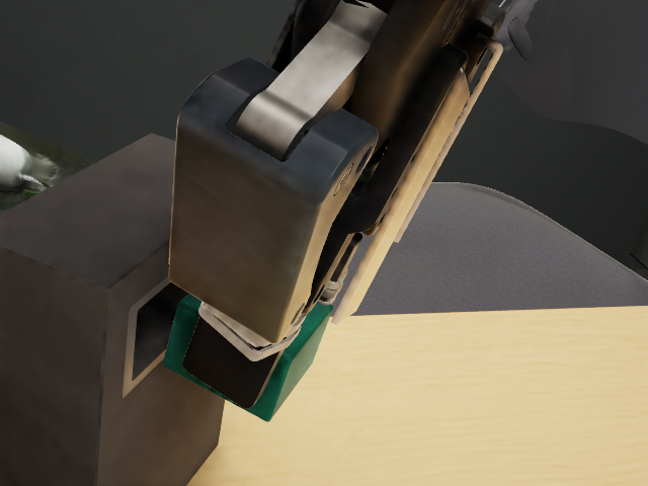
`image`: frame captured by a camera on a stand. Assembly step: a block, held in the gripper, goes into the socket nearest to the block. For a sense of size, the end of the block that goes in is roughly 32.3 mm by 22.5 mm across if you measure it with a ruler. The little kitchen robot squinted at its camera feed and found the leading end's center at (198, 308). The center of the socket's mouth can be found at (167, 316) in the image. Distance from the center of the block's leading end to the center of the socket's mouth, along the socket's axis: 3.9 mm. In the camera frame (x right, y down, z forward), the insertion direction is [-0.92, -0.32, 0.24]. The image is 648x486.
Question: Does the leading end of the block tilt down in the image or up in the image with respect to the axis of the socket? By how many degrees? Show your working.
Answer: Leading end at (198, 308)
30 mm back along its center line: (291, 355)
If it were straight, that would be at (293, 345)
The difference has a component of 10.2 px down in the image
At about 3.65 px/mm, that's 10.2 / 3.65 = 2.8 mm
Its tail end leans asin(2.8 / 30) = 5° that way, so its leading end points up in the image
Final answer: 5° up
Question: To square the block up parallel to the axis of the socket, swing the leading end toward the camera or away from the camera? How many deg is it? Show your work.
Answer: Leading end at (198, 308)
30 mm back along its center line: (291, 355)
If it were straight, that would be at (293, 345)
The difference has a component of 1.8 px away from the camera
At about 0.83 px/mm, that's 1.8 / 0.83 = 2.2 mm
Its tail end leans asin(2.2 / 30) = 4° that way, so its leading end points toward the camera
Final answer: 4° away
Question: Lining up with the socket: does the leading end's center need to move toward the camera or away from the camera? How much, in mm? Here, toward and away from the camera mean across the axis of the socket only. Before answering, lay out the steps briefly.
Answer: Leading end at (198, 308), socket at (167, 316)
Gap along the axis ≈ 3.9 mm
Pushed straight in, it lands at (185, 303)
Its miss has a component of 11.7 px away from the camera
Scale that way ≈ 1.33 px/mm
Offset = 11.7 / 1.33 = 8.8 mm
Final answer: 8.8 mm toward
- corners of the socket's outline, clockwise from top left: (137, 310), (201, 256), (193, 322), (131, 382)
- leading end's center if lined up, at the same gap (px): (180, 321)
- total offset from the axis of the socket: 10.3 mm
